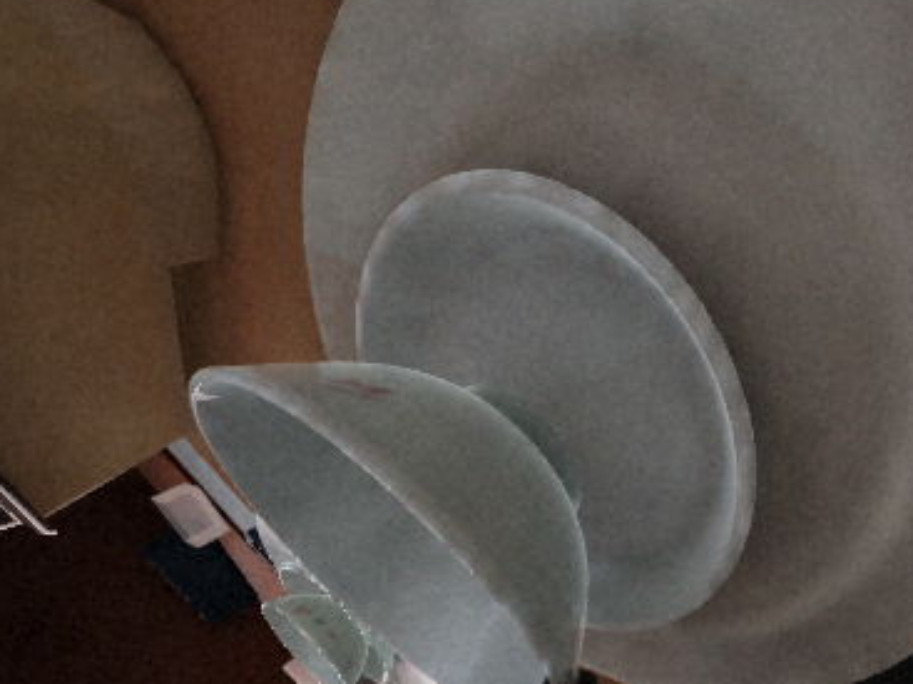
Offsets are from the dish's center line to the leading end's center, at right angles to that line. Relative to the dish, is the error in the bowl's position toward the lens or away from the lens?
Toward the lens
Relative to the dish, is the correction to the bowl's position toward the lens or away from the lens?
Away from the lens
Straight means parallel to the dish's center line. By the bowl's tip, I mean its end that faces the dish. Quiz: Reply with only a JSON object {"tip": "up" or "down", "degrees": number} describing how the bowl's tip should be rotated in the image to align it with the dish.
{"tip": "down", "degrees": 4}
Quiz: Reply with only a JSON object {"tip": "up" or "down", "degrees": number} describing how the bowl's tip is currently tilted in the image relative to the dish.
{"tip": "up", "degrees": 4}
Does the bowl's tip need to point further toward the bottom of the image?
Yes
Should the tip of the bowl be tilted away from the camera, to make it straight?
Yes
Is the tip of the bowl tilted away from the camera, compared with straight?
No
